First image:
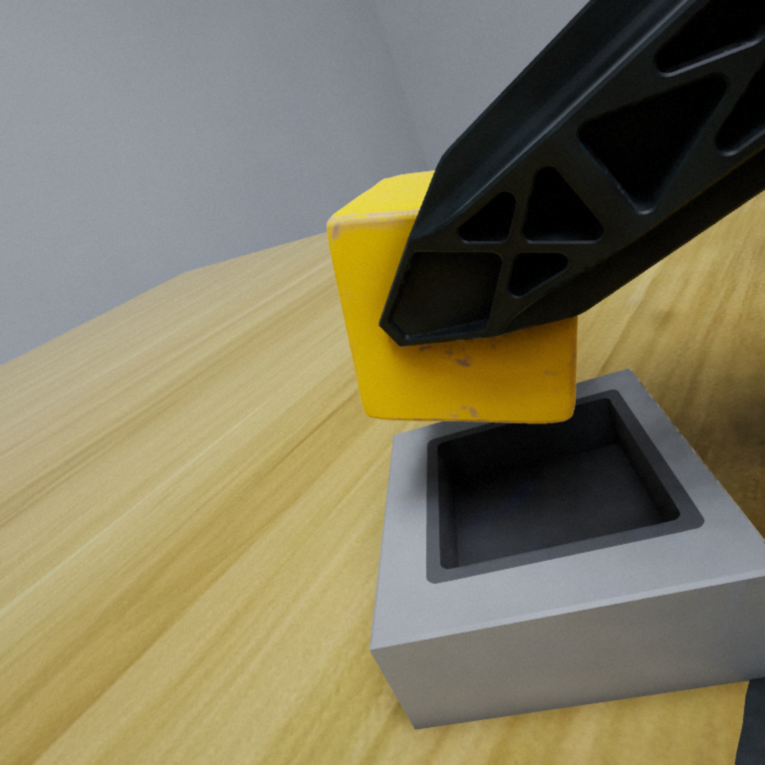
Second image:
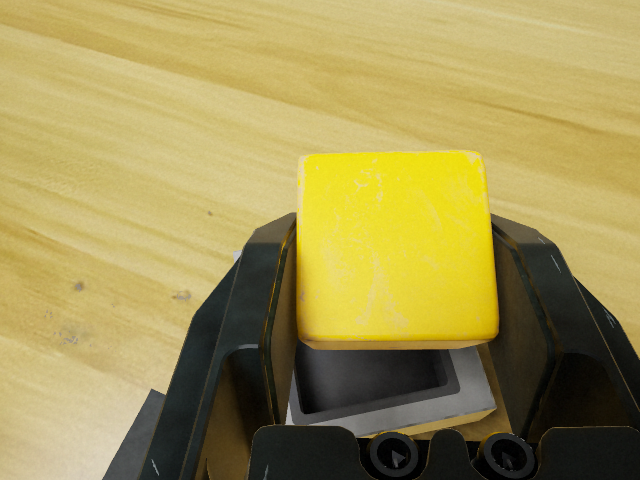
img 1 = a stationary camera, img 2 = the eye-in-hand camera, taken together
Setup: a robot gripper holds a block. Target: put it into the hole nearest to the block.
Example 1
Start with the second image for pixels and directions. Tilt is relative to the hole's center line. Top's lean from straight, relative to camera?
13° toward the camera.
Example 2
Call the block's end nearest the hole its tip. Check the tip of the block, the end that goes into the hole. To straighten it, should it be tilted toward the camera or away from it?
Toward the camera
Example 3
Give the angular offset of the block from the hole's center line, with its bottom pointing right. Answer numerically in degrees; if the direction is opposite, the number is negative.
-1
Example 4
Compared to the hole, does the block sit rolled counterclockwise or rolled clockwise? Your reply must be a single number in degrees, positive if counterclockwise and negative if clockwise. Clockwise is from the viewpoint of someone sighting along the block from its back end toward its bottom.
-11
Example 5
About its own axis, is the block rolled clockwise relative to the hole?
yes
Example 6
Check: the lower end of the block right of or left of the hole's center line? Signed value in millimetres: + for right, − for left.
5.8
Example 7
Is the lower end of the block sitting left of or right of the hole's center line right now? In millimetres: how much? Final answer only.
right, 5.8 mm
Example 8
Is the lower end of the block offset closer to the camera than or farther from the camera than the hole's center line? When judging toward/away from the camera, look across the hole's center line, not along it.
farther
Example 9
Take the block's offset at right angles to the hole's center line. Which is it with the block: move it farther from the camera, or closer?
Move it closer to the camera, 8.0 mm.
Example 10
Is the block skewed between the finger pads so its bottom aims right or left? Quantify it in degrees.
0 degrees
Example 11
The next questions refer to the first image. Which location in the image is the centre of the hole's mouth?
(534, 473)
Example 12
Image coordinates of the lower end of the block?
(474, 373)
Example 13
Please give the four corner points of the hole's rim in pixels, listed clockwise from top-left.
(437, 443), (607, 396), (684, 518), (440, 571)
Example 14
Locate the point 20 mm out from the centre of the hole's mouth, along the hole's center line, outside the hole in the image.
(510, 398)
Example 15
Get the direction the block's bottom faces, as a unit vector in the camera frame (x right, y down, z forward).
[0.15, 0.87, 0.48]
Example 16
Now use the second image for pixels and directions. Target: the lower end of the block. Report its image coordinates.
(382, 276)
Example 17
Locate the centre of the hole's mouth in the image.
(358, 328)
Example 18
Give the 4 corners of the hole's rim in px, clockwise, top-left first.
(278, 278), (408, 252), (449, 384), (301, 415)
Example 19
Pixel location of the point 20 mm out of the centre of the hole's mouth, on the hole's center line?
(359, 306)
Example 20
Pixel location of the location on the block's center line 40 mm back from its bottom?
(394, 240)
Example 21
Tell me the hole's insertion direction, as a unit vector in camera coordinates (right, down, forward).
[0.06, 0.46, 0.89]
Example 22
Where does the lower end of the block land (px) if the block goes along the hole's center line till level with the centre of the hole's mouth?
(378, 306)
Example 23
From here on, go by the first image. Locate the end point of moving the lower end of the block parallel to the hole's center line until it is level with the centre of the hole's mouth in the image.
(504, 459)
